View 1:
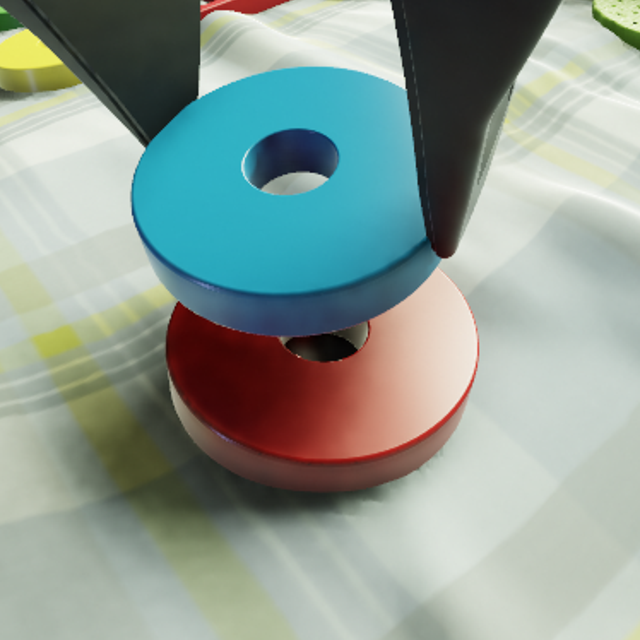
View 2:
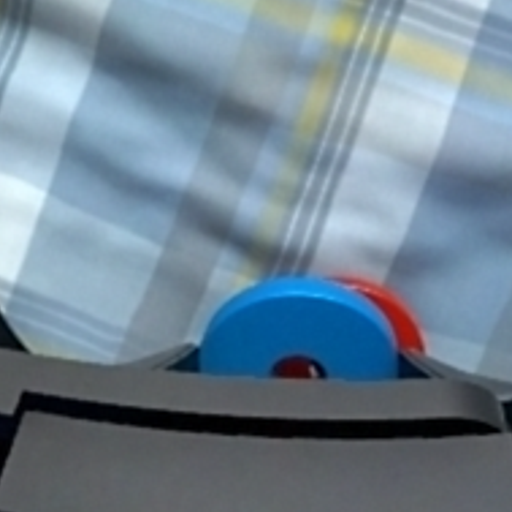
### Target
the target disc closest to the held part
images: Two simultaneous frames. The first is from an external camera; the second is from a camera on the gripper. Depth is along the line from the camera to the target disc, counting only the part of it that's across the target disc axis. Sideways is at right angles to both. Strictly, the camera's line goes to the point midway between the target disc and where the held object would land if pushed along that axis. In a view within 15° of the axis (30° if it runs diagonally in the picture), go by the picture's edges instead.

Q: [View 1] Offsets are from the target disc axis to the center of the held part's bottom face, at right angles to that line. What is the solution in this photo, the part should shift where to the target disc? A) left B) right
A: B

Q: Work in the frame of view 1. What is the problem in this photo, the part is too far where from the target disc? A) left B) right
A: A

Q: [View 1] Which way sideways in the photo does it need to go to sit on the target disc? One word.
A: right

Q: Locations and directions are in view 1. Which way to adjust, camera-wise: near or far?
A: Near.

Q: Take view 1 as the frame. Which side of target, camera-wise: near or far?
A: Far.

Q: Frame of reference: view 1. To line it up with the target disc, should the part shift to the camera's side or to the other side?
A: the camera's side

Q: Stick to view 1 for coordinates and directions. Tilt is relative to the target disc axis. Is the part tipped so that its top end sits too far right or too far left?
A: left

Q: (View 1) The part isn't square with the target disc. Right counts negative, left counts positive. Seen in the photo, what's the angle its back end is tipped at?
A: 5°

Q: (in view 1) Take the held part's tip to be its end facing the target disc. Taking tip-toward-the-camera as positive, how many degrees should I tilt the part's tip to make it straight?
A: 10 degrees

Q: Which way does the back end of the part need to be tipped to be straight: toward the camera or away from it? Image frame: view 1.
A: The back end needs to be tipped away from the camera.
